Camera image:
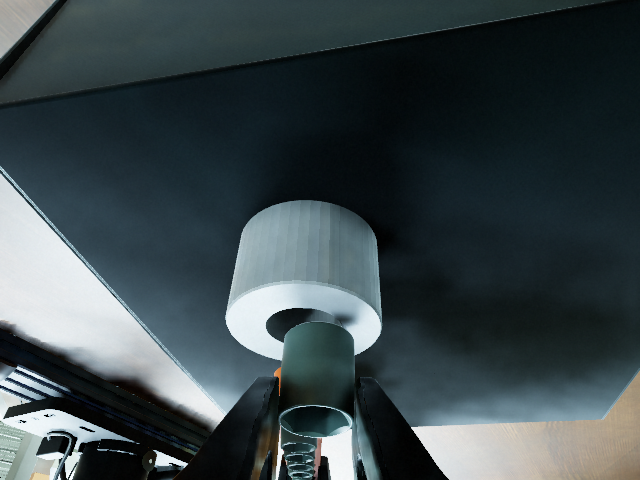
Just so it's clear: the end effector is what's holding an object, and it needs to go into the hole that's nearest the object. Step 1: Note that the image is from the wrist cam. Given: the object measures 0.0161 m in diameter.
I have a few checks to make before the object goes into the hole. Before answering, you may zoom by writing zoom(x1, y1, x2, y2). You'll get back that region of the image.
zoom(230, 260, 440, 470)
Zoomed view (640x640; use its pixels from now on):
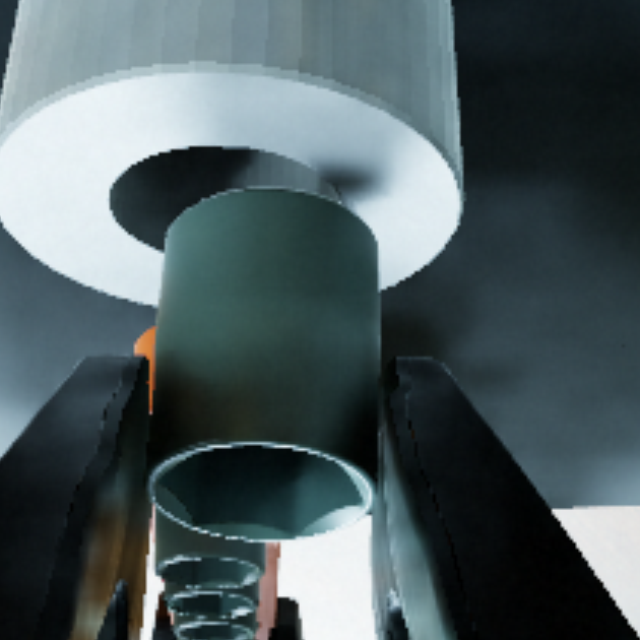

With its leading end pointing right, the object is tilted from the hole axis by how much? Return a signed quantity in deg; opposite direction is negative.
0

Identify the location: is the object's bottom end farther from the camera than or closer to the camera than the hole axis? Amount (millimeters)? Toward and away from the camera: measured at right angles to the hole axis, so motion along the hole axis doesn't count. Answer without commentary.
Closer, 2.4 mm

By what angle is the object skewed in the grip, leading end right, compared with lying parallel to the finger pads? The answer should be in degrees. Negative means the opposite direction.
+2

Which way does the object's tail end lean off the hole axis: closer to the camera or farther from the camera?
Closer

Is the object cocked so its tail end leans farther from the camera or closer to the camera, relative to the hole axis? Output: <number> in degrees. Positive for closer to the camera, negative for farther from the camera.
+4
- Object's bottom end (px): [272, 244]
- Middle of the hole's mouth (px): [224, 208]
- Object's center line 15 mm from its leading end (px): [263, 435]
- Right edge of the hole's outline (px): [341, 214]
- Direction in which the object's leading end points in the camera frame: [0.04, -0.71, 0.71]
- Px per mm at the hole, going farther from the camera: 6.5
